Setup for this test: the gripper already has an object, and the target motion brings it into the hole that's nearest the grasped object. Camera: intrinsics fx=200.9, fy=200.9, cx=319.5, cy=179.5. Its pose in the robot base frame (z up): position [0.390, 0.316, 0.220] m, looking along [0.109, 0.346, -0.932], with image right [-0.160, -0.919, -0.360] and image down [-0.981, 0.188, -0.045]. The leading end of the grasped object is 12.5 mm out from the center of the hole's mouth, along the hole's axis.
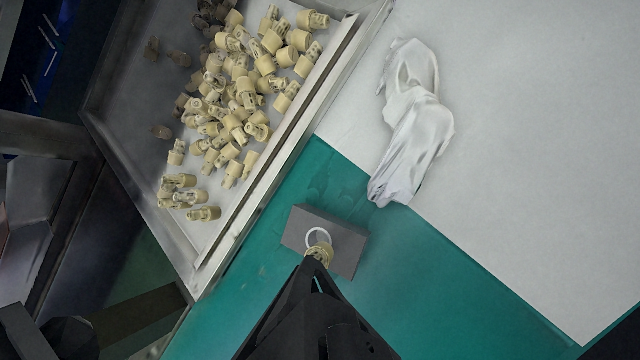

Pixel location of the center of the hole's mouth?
(318, 241)
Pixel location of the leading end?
(323, 251)
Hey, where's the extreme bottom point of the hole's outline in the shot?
(318, 253)
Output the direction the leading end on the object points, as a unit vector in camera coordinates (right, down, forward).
[0.31, 0.00, 0.95]
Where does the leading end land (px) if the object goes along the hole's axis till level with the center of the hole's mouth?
(327, 248)
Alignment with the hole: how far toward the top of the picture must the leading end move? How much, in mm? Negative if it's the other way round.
5.8
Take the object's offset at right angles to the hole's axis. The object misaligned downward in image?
Yes
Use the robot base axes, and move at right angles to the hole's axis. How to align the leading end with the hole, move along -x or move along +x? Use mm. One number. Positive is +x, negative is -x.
7.4
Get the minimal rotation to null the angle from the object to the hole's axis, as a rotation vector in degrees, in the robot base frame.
[-3, 3, 0]
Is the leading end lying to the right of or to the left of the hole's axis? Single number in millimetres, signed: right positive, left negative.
10.1
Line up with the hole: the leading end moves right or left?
left
